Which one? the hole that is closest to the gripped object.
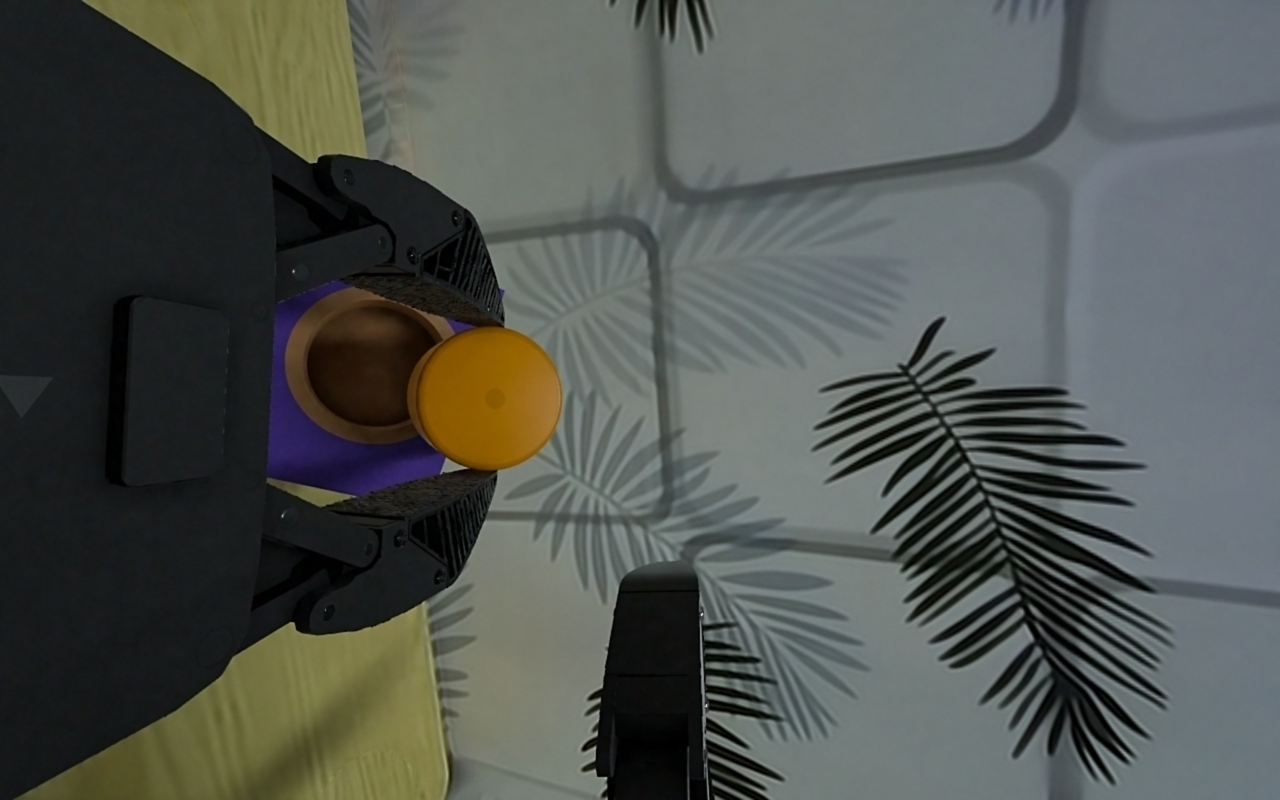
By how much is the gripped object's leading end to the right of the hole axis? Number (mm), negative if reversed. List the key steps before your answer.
Leading end at [474, 397], hole at [381, 365]
Gap along the axis ≈ 19.5 mm
Pushed straight in, it lands at [465, 396]
Its miss has a component of 84.0 px to the right
Scale that way ≈ 2.39 px/mm
Offset = 84.0 / 2.39 = 35.1 mm
Final answer: 35.1
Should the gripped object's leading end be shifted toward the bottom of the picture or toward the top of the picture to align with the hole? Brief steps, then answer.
Leading end at [474, 397], hole at [381, 365]
Gap along the axis ≈ 19.5 mm
Pushed straight in, it lands at [465, 396]
Its miss has a component of 30.6 px toward the bottom of the picture
Scale that way ≈ 2.21 px/mm
Offset = 30.6 / 2.21 = 13.8 mm
Final answer: up
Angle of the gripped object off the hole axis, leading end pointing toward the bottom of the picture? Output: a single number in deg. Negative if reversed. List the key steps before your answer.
Leading end at [474, 397]
30 mm back along its center line: [491, 398]
If it were straight, that would be at [491, 398]
The difference has a component of 0.0 px toward the top of the picture
At about 2.6 px/mm, that's 0.0 / 2.6 = 0.0 mm
Its back end leans asin(0.0 / 30) = 0° that way
Final answer: 0
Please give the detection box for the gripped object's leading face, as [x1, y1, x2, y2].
[407, 335, 534, 458]
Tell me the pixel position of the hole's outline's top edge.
[380, 299]
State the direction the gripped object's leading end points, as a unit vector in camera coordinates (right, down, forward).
[-0.50, -0.02, 0.87]
